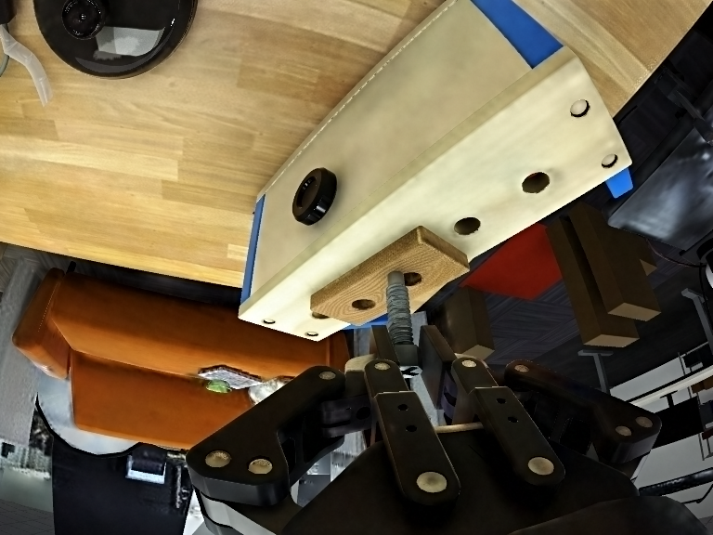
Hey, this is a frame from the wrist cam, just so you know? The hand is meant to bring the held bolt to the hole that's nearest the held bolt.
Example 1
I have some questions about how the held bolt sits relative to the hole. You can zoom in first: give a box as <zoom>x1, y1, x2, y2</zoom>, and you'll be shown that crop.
<zoom>340, 240, 440, 340</zoom>
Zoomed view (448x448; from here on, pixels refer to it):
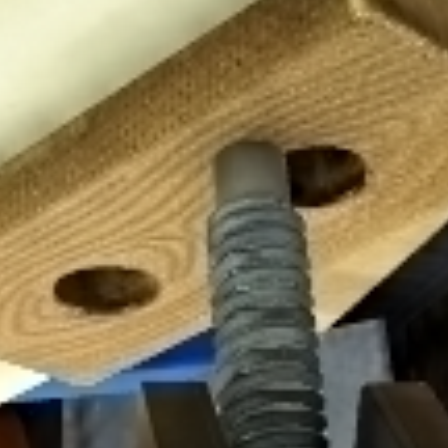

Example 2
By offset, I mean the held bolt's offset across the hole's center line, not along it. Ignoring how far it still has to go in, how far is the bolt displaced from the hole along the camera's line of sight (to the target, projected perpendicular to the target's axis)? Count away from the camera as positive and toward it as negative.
-7 mm

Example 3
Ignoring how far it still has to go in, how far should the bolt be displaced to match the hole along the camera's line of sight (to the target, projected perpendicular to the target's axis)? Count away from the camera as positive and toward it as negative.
+7 mm

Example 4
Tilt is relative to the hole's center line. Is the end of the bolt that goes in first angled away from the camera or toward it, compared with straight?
away

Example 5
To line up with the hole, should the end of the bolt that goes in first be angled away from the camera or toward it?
toward

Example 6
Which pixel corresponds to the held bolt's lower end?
(248,158)

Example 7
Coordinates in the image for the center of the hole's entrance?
(312,178)

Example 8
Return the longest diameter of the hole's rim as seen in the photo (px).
111 px

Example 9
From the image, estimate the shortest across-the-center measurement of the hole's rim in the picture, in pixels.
56 px

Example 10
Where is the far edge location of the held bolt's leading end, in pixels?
(251,178)

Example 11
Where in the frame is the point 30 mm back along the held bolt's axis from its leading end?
(270,394)

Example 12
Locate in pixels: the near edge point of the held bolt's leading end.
(245,137)

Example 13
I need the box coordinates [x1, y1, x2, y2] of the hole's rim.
[256, 148, 367, 205]

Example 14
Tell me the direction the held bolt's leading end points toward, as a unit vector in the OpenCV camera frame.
[-0.02, -0.81, 0.58]

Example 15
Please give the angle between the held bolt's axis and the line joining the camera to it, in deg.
56°

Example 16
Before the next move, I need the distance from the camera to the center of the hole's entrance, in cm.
19.5 cm

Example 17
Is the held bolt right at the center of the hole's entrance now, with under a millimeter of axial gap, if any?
yes

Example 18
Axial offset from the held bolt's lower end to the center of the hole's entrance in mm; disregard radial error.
0 mm

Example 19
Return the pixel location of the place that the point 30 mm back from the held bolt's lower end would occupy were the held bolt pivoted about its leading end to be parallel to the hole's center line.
(271,399)

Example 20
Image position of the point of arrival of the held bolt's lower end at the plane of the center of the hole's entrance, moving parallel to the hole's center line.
(248,155)

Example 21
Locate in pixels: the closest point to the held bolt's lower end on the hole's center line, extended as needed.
(312,180)
